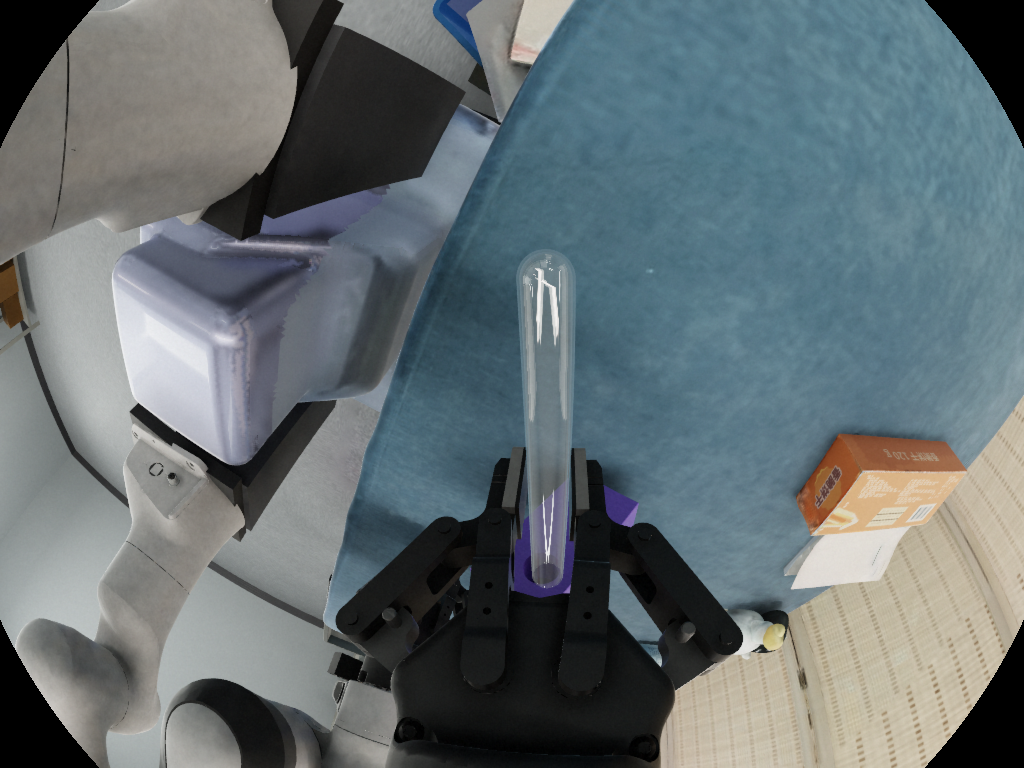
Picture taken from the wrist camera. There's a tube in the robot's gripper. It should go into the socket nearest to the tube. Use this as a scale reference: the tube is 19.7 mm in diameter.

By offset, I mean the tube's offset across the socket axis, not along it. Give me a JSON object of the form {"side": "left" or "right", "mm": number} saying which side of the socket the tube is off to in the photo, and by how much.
{"side": "right", "mm": 4}
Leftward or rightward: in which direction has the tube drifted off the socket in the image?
Rightward
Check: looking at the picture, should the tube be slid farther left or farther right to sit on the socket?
Farther left
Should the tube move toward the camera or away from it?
away
